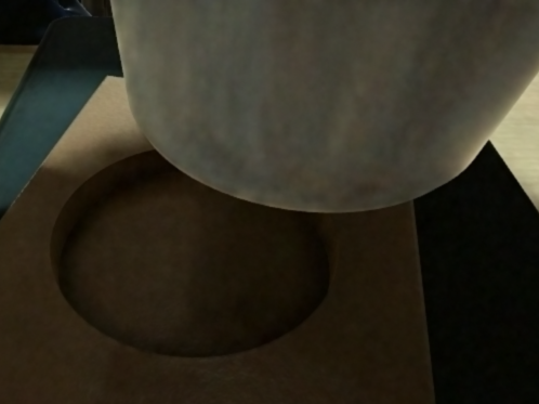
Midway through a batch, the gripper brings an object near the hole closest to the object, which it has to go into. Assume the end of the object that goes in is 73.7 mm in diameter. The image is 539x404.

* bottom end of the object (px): x=296, y=104

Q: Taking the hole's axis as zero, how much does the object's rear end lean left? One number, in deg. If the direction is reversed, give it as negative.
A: -1.0
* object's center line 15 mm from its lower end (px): x=311, y=34
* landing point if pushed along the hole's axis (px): x=274, y=217

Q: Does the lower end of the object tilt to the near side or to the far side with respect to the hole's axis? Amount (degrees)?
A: far side, 0.3°

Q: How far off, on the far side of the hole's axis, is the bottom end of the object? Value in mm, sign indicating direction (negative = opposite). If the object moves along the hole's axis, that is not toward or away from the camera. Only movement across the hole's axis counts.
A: 8

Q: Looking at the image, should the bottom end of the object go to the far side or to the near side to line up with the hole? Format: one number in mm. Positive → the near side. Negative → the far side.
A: 8
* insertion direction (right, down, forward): [-0.01, 0.65, 0.76]
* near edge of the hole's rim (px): x=171, y=356
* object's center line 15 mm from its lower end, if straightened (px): x=310, y=34
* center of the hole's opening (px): x=194, y=230
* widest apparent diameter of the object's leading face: 333 px
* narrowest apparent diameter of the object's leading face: 179 px
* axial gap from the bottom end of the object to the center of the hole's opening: 34 mm
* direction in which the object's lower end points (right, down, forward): [-0.03, 0.65, 0.76]
